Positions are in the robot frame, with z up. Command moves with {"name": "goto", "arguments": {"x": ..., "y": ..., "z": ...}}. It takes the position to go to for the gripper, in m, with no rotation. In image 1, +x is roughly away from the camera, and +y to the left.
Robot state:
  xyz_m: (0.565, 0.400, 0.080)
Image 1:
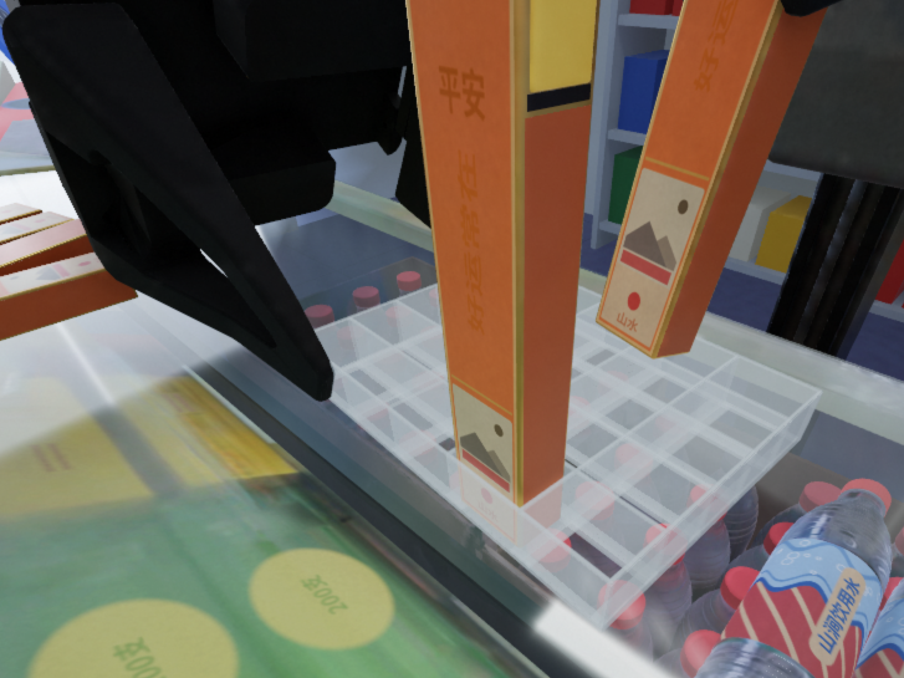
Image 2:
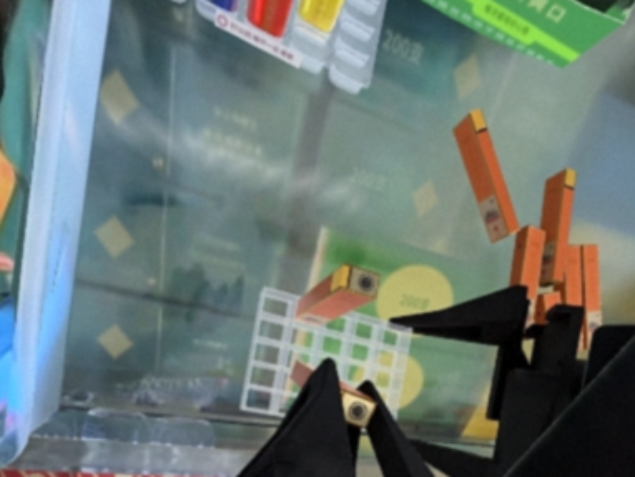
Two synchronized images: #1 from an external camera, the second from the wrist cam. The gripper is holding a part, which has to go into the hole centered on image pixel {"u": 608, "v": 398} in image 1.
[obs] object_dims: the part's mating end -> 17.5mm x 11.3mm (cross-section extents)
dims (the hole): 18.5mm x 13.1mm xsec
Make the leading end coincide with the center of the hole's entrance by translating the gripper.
{"name": "goto", "arguments": {"x": 0.558, "y": 0.406, "z": 0.070}}
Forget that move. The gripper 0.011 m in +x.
{"name": "goto", "arguments": {"x": 0.576, "y": 0.400, "z": 0.080}}
